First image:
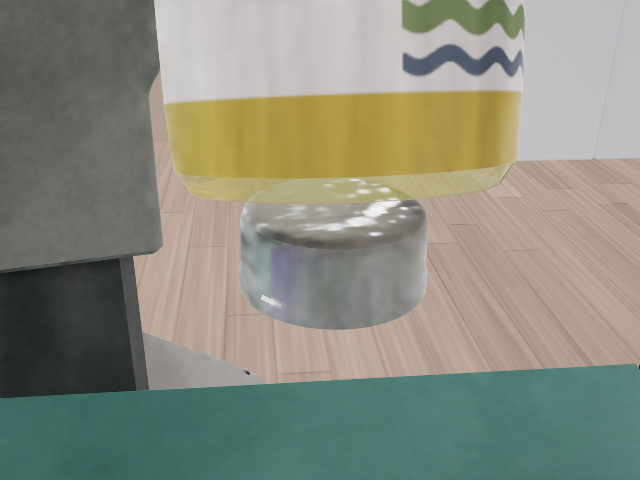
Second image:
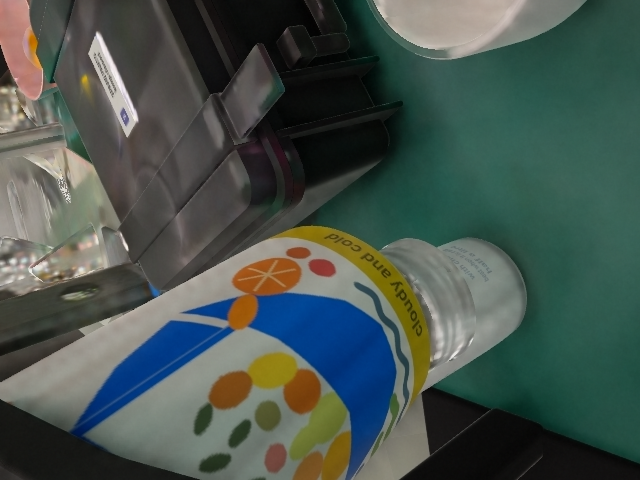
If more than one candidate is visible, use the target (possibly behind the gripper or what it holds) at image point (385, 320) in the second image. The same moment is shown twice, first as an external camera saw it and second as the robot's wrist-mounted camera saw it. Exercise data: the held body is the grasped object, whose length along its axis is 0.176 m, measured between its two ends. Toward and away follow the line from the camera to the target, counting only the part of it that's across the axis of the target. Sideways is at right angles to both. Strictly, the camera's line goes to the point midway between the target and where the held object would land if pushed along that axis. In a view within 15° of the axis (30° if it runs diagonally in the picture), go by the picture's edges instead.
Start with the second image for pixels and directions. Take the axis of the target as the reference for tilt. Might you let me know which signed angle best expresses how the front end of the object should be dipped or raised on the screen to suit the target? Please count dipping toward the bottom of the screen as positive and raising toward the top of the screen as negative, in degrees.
+9°
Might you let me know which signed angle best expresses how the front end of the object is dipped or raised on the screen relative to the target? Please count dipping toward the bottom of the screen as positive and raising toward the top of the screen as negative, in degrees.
-9°
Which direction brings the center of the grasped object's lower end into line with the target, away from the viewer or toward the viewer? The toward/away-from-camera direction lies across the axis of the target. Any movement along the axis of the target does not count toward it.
Toward
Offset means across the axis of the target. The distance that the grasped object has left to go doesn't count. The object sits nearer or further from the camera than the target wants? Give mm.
Further, 7.8 mm.
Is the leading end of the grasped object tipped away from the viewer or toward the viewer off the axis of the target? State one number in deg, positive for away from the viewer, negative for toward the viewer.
+12
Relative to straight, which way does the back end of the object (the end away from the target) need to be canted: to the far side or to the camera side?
Far side
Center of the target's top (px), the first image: [334, 206]
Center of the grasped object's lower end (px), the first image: [344, 183]
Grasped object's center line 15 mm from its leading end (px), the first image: [342, 103]
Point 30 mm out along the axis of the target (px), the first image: [338, 61]
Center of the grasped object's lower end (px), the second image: [340, 318]
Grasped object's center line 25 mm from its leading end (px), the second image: [292, 359]
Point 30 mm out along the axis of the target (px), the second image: [309, 360]
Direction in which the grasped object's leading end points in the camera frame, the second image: [0.56, -0.35, 0.75]
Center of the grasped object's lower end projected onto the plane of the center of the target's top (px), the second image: [361, 308]
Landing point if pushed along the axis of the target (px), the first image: [343, 226]
